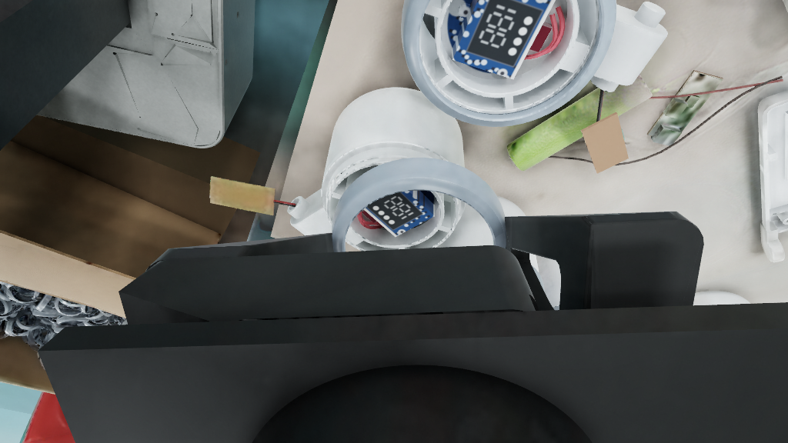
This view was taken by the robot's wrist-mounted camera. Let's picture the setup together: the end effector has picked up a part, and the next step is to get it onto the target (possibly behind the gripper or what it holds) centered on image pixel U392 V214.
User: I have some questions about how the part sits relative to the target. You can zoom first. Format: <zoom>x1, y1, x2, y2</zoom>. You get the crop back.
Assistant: <zoom>240, 50, 610, 420</zoom>
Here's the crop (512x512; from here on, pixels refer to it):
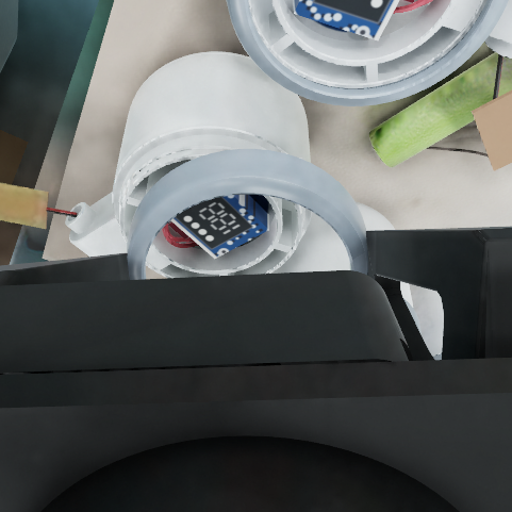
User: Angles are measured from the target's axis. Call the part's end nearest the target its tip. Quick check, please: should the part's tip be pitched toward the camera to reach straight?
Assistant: Yes
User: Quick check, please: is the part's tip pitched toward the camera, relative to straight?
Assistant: No
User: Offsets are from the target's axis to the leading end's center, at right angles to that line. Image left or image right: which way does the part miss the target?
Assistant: Image right
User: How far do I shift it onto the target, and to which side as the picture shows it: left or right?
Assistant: 9.9 mm to the left
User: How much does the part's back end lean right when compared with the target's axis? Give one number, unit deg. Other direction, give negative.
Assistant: 0
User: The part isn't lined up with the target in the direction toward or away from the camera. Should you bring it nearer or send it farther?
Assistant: Farther
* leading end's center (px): [246, 252]
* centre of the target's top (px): [210, 227]
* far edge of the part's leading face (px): [241, 338]
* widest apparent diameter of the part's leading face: 239 px
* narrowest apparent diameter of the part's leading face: 189 px
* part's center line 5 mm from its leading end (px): [246, 265]
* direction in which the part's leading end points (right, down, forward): [0.04, -0.59, 0.81]
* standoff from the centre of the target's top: 17.8 mm
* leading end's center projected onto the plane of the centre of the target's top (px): [247, 205]
